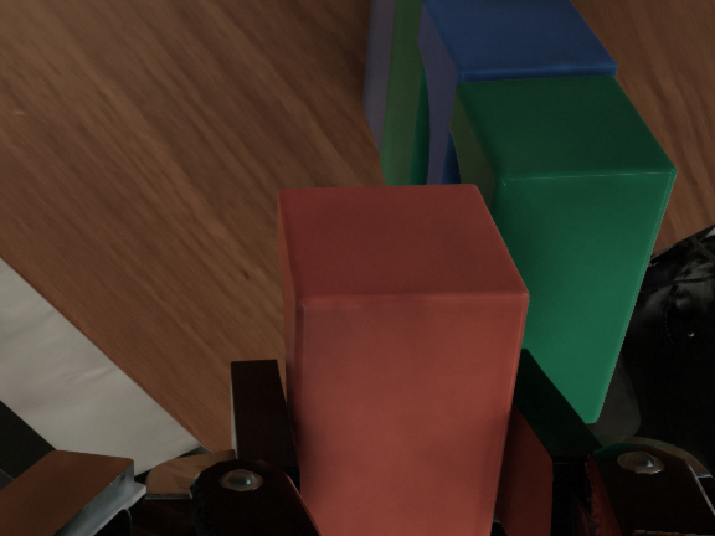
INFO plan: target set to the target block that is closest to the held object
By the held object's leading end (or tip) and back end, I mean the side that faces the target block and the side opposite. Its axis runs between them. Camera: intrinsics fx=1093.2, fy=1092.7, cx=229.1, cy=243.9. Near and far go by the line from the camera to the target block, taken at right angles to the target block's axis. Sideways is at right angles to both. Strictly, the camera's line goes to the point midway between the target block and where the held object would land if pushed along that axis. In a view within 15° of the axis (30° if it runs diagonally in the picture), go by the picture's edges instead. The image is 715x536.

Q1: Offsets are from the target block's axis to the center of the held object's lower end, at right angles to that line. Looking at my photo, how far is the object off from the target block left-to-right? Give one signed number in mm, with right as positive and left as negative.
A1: -30.7 mm

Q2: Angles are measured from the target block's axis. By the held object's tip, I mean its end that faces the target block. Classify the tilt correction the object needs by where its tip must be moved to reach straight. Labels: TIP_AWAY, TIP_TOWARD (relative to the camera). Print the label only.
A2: TIP_TOWARD

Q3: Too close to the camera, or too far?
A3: Too close.

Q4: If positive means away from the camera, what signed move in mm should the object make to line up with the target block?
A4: +16.6 mm

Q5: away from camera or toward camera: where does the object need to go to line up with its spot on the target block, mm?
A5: away from camera, 16.6 mm
